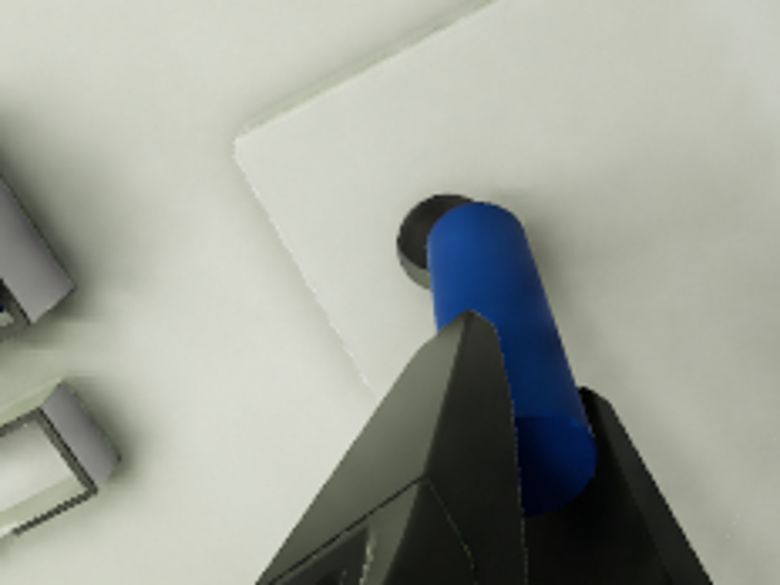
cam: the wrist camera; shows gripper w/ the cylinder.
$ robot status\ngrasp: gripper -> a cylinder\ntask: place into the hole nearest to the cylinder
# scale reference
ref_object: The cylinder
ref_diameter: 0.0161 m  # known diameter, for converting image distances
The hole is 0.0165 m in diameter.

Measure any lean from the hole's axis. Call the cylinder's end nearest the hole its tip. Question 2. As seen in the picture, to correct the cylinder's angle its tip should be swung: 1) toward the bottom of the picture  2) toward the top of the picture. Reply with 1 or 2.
1

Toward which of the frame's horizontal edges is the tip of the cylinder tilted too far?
Toward the top edge

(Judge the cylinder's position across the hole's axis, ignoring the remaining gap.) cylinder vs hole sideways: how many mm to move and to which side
4.1 mm, left

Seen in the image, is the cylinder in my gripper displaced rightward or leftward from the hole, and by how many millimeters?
Rightward, 4.1 mm

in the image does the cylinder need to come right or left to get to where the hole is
left
